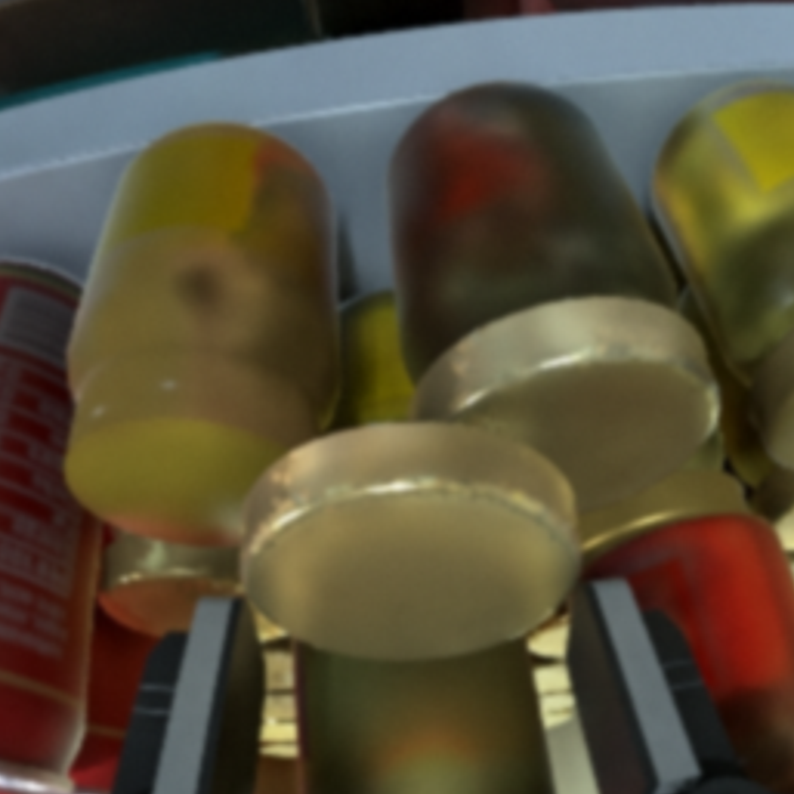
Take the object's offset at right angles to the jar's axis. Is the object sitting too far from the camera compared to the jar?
No
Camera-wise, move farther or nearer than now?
Farther
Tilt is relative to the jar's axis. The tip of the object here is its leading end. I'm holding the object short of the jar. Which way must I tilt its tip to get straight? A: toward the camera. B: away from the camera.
A
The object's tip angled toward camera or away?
away
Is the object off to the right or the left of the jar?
It's off to the right.
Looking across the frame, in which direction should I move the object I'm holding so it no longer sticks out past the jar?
To the left.
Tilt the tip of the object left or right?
Left
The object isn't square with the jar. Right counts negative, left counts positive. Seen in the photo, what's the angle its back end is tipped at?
4°
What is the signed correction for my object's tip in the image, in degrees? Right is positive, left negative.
-4°
